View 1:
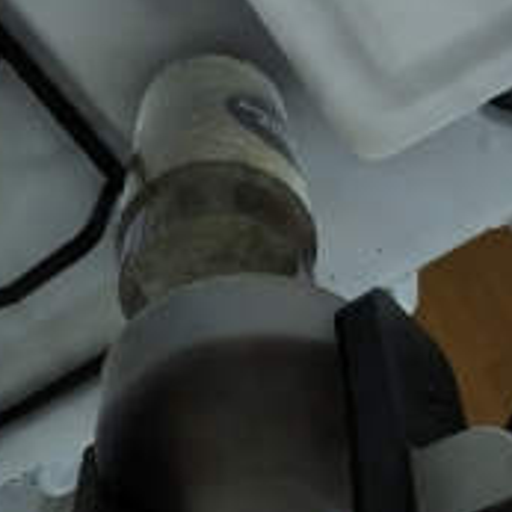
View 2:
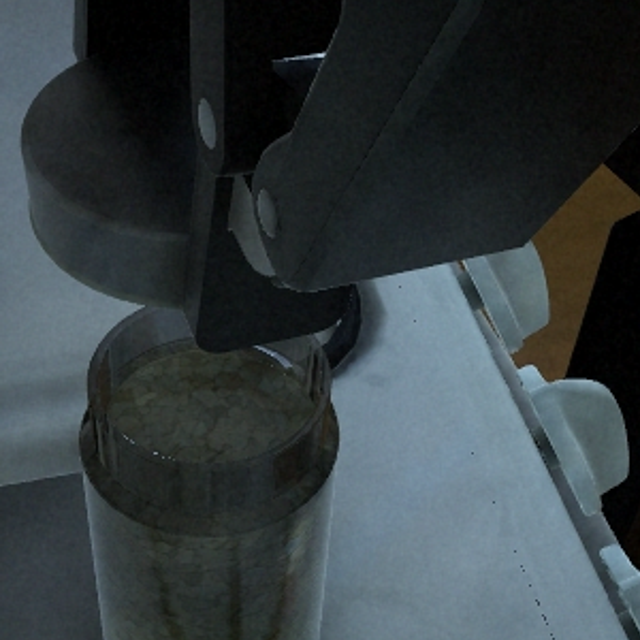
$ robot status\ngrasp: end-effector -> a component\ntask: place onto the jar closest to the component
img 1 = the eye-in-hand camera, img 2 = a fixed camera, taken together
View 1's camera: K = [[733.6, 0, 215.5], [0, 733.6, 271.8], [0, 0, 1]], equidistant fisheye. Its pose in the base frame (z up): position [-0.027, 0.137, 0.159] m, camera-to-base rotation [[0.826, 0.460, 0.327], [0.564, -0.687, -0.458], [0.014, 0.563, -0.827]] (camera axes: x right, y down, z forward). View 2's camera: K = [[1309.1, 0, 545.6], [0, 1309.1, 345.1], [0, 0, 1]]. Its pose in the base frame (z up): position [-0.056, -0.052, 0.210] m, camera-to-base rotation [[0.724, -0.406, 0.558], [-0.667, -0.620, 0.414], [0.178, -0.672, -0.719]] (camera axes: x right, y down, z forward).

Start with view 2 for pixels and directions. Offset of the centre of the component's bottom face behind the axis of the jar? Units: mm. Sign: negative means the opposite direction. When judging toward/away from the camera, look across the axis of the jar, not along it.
+5.6

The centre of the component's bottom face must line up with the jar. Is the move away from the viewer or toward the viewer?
toward

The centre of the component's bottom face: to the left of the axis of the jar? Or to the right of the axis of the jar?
left

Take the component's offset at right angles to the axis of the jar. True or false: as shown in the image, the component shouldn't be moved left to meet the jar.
True

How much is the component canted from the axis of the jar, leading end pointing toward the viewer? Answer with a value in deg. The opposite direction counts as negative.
0

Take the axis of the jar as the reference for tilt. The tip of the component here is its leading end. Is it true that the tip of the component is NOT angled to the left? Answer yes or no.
yes

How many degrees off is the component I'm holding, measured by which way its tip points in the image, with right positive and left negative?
2°
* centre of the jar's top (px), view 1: x=216, y=294
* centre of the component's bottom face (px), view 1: x=247, y=395
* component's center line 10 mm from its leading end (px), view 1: x=250, y=441
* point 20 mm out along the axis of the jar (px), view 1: x=218, y=362
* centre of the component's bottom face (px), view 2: x=194, y=201
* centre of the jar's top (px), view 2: x=211, y=375
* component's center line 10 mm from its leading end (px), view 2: x=190, y=147
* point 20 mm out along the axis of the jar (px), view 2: x=211, y=289
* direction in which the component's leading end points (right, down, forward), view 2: [-0.14, 0.68, 0.72]
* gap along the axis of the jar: 32.7 mm
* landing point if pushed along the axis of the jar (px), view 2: x=198, y=350
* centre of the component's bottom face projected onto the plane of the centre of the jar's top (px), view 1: x=239, y=276

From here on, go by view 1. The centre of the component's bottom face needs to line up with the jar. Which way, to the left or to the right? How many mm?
left, 4.5 mm

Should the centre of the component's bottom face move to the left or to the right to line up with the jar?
left

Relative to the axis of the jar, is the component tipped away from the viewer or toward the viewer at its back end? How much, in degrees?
toward, 2°

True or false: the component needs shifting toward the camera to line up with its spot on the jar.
False

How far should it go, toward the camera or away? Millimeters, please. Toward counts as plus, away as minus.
-4.0 mm
